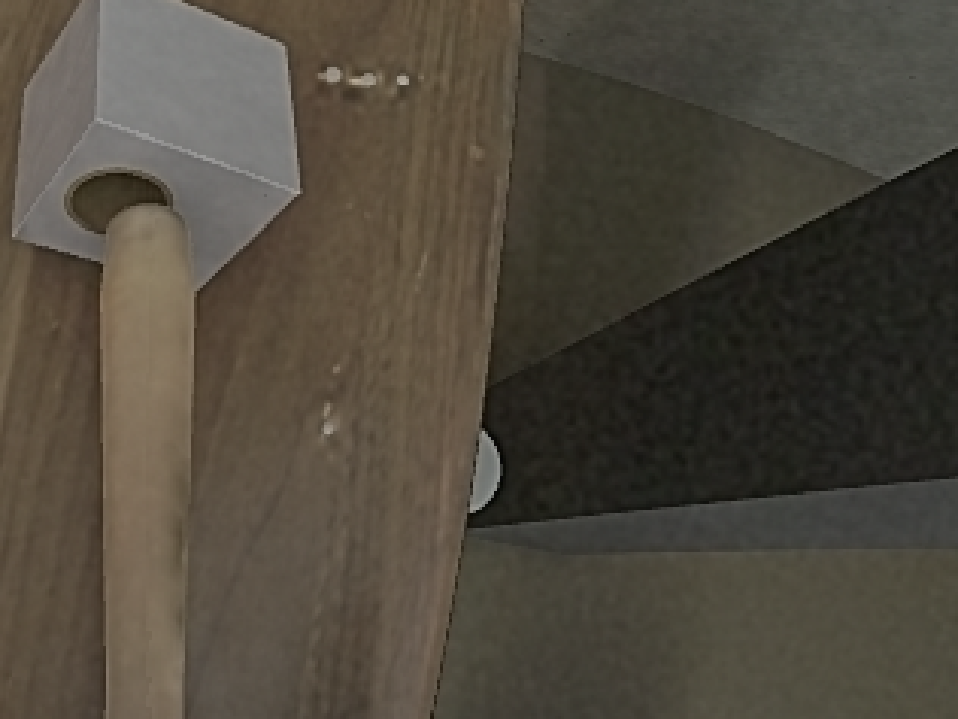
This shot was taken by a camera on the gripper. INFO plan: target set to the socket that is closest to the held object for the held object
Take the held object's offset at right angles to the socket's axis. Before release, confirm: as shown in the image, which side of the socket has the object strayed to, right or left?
Right
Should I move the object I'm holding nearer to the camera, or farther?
I should move it nearer.
